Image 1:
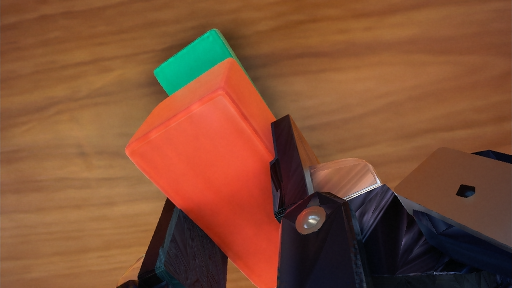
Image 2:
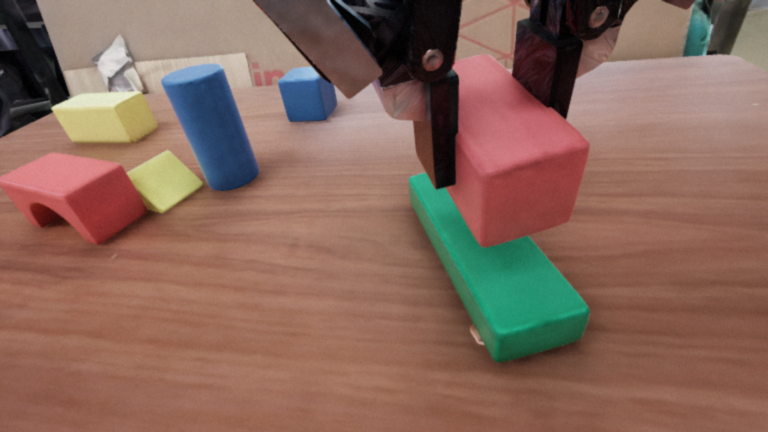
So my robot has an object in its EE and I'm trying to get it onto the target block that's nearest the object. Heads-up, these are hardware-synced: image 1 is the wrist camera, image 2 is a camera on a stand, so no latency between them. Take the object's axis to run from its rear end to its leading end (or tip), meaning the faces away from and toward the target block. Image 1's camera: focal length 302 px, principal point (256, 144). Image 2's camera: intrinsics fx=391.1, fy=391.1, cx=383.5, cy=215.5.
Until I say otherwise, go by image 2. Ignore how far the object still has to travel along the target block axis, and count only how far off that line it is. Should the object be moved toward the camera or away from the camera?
toward the camera
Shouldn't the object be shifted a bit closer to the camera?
Yes
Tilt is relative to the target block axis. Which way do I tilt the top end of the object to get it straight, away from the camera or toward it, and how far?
Away from the camera, 9.0 degrees
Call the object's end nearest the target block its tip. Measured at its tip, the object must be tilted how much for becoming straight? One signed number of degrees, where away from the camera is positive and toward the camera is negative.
-9.0°
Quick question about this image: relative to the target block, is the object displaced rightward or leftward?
It's displaced rightward.
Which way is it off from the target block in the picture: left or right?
Right
